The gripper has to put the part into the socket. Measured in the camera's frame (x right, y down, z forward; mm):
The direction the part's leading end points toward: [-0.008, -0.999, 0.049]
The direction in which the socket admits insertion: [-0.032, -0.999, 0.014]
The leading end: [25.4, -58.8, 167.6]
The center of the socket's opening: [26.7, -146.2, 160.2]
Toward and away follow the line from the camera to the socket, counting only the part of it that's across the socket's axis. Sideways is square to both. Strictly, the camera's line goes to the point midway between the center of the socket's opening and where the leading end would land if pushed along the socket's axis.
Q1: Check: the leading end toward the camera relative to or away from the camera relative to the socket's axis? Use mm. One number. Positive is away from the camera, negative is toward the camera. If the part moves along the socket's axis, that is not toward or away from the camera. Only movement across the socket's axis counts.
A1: 7.8
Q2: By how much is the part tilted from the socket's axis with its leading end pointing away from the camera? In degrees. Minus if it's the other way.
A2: 2
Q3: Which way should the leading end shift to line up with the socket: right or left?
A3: Right
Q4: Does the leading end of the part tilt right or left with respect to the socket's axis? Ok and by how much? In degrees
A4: Right, 1°
